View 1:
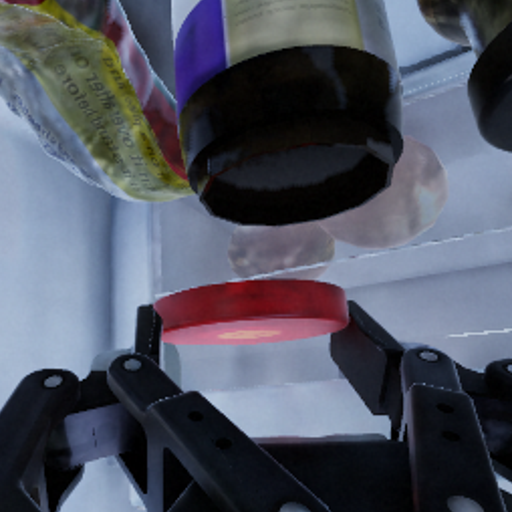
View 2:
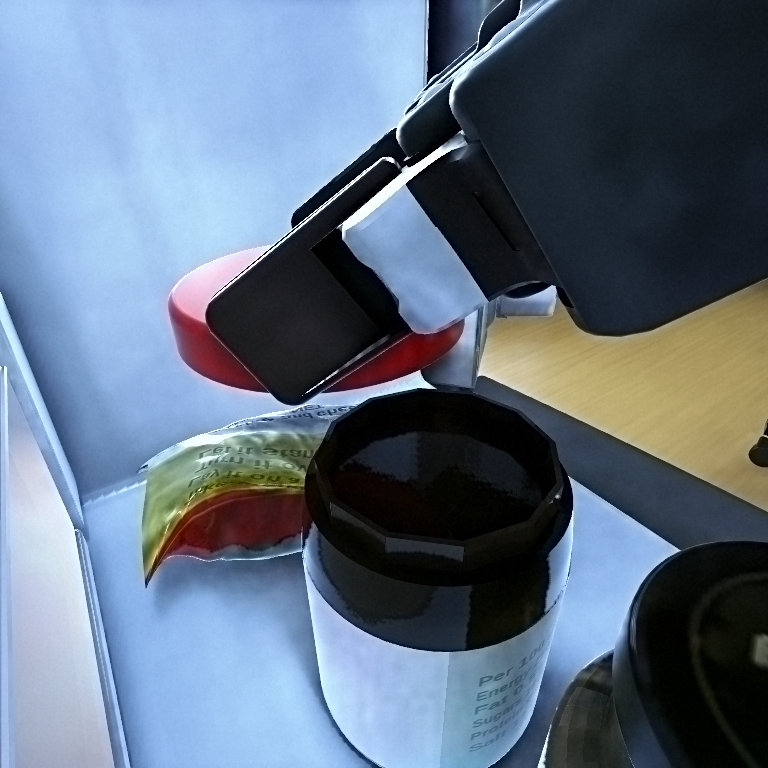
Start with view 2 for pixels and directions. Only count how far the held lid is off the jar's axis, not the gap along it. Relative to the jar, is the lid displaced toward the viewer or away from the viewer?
Away from the viewer

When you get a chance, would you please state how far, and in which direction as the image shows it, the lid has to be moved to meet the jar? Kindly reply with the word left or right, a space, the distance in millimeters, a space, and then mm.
right 25.7 mm

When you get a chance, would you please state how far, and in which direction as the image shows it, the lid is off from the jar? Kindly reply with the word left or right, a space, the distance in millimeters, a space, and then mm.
left 25.7 mm

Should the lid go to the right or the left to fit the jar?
It should go to the right.
